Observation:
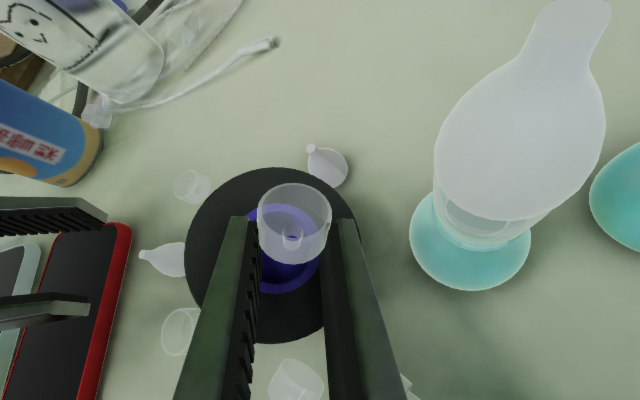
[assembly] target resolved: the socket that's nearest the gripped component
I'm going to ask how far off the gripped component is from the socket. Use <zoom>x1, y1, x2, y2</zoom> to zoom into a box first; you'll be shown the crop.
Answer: <zoom>200, 160, 350, 310</zoom>
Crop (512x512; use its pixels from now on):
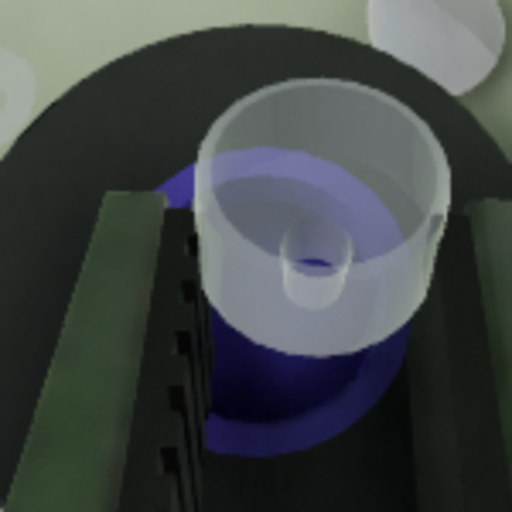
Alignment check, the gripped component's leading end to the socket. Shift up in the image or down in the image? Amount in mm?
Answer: 0.6 mm up
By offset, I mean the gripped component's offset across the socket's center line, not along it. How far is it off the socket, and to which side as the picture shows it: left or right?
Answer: 4.4 mm to the right
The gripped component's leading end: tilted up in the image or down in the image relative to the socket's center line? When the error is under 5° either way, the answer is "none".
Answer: down
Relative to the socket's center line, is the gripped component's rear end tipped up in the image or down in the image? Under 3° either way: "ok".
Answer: up
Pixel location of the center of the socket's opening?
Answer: (263, 293)
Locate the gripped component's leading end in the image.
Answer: (313, 283)
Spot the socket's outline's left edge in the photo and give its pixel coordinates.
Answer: (136, 291)
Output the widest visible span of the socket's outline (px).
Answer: 254
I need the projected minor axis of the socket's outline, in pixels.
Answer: 245
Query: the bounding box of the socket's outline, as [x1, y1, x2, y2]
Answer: [135, 174, 387, 423]
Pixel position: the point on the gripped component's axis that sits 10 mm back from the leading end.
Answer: (320, 220)
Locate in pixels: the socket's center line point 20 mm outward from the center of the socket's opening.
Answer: (262, 252)
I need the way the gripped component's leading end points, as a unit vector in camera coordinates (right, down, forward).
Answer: [-0.14, 0.63, 0.77]
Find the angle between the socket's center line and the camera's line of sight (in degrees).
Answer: 9.2
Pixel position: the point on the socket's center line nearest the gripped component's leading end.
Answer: (263, 275)
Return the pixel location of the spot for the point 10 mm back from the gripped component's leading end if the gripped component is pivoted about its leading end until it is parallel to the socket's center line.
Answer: (318, 261)
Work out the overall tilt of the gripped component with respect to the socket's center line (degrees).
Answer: 20.2
